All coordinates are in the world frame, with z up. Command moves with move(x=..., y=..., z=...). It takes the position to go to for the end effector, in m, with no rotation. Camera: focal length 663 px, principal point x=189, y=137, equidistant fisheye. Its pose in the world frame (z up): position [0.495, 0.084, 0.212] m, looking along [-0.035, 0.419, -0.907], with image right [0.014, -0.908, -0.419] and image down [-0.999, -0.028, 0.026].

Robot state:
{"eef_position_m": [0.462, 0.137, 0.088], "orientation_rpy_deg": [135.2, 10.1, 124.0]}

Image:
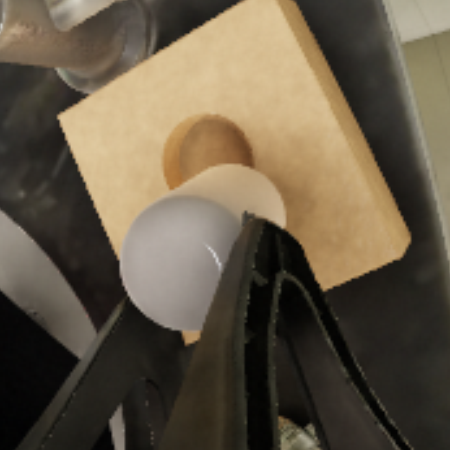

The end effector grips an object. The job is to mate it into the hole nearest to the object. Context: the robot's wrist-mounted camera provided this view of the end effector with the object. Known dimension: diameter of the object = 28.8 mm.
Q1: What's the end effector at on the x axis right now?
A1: 0.462 m
